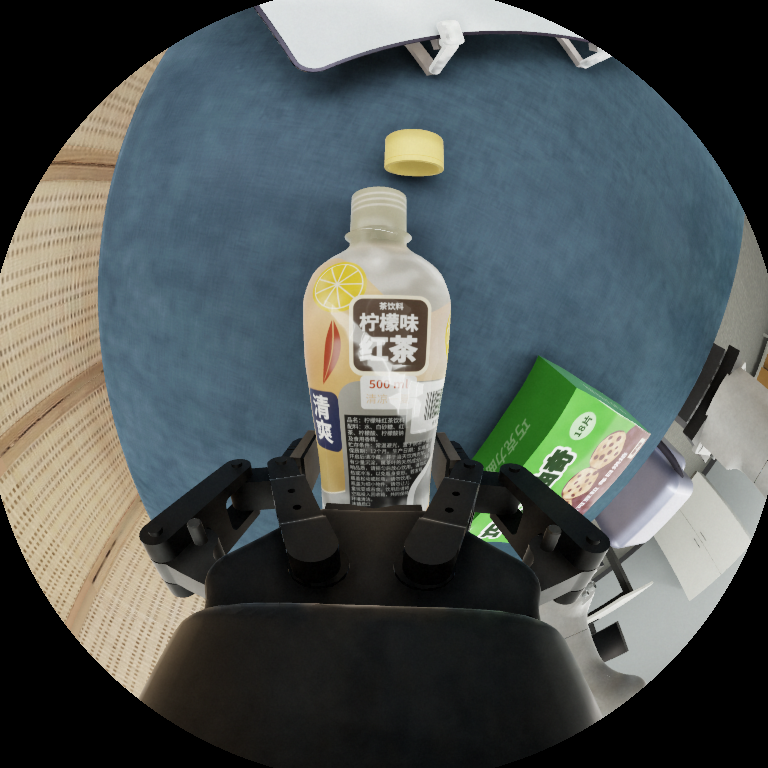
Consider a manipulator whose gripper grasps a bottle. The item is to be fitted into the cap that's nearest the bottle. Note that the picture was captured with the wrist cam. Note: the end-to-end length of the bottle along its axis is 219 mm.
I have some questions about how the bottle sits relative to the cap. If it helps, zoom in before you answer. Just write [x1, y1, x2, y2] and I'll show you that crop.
[200, 0, 560, 360]
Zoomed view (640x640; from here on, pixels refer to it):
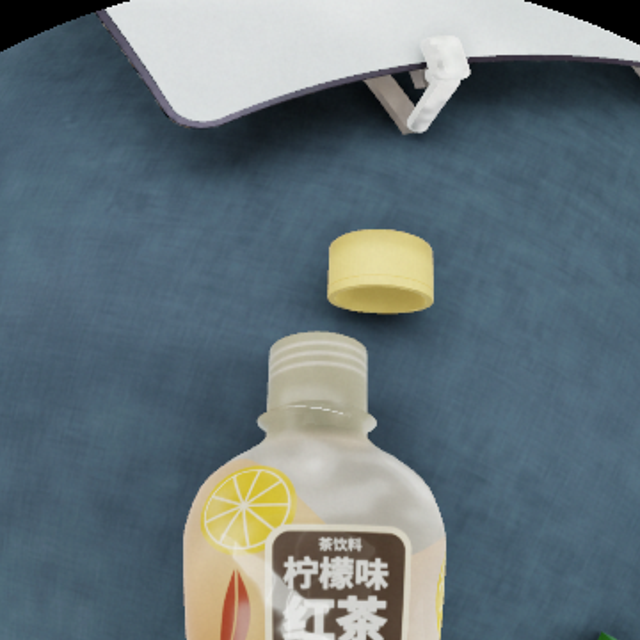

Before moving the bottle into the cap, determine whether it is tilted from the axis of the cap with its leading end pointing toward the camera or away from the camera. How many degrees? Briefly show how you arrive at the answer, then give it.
If it were straight, the bottle would be seen about 79° from end-on
It's seen about 63° from end-on
Its tail end leans 79 - 63 = 16° toward the camera, so its leading end points away from the camera
Final answer: Away, 16°

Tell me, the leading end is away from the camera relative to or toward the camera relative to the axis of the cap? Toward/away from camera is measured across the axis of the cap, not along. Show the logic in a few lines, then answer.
Leading end at [318, 354], cap at [380, 300]
Gap along the axis ≈ 20.8 mm
Pushed straight in, it lands at [319, 285]
Its miss has a component of 13.9 px toward the camera
Scale that way ≈ 1.02 px/mm
Offset = 13.9 / 1.02 = 13.6 mm
Final answer: Toward

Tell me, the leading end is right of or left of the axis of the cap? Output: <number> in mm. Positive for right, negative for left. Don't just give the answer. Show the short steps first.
Leading end at [318, 354], cap at [380, 300]
Gap along the axis ≈ 20.8 mm
Pushed straight in, it lands at [319, 285]
Its miss has a component of 61.4 px left
Scale that way ≈ 3.6 px/mm
Offset = 61.4 / 3.6 = 17.1 mm
Final answer: -17.1

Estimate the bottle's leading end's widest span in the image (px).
97 px

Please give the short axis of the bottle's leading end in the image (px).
41 px

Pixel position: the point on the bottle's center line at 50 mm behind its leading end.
[315, 532]

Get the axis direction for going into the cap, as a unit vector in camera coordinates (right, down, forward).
[0.01, -0.89, -0.46]

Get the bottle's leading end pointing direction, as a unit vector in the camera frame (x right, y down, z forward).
[0.01, -0.98, -0.20]

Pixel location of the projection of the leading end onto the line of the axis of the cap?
[379, 363]

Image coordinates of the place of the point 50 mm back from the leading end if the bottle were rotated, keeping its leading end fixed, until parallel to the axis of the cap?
[316, 530]
